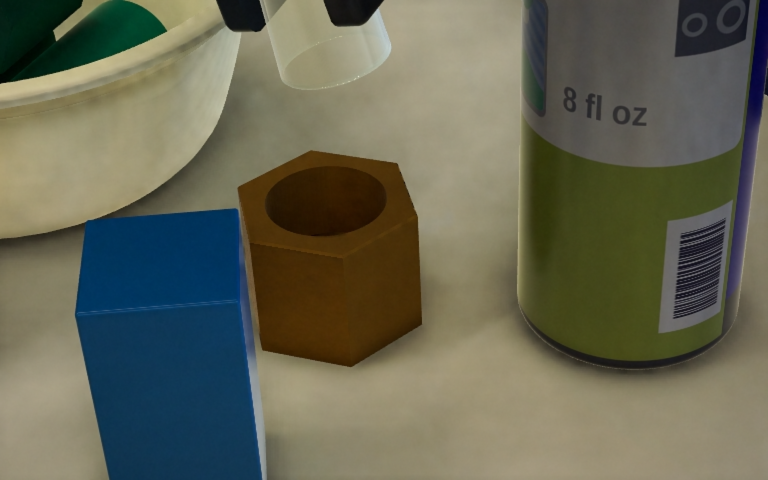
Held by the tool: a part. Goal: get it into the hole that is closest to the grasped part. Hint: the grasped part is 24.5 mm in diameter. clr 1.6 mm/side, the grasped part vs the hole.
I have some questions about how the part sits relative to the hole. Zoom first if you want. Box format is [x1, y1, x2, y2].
[170, 0, 500, 330]
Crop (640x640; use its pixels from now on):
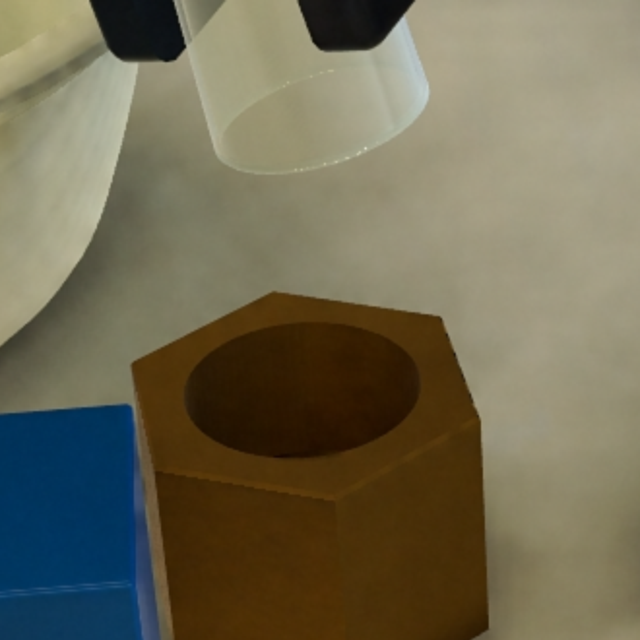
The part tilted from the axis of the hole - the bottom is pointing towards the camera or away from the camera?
Towards
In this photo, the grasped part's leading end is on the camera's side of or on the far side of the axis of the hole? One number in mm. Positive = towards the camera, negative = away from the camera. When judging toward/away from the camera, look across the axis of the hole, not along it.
-1
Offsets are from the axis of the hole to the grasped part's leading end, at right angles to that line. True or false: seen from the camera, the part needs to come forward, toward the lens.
True
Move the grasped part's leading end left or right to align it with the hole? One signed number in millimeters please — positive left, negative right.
5
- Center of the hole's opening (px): (302, 388)
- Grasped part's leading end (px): (321, 118)
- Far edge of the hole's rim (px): (297, 322)
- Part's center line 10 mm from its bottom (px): (296, 37)
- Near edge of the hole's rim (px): (307, 457)
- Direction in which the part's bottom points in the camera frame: [0.25, 0.82, 0.51]
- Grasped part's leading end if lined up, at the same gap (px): (281, 128)
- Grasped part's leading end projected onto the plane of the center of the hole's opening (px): (340, 378)
